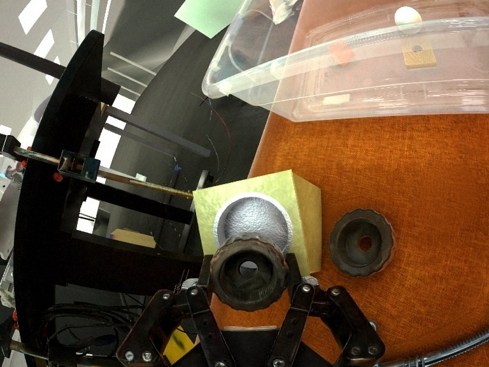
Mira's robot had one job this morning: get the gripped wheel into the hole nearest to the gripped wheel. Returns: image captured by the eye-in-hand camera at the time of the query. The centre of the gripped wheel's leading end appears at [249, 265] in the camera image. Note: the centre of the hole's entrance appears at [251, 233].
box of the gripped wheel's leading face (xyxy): [214, 231, 283, 296]
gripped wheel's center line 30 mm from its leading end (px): [248, 278]
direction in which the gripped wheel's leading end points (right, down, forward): [0.04, 0.06, 1.00]

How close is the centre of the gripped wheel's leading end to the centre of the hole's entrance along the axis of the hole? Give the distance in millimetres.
Can't tell exactly at this size: roughly 0 to 16 mm. A closer look would settle it.
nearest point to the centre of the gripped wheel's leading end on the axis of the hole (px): [249, 235]
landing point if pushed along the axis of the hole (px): [251, 262]

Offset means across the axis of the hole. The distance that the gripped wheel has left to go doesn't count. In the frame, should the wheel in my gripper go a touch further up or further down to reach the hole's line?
up

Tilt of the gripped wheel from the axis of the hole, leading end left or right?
left
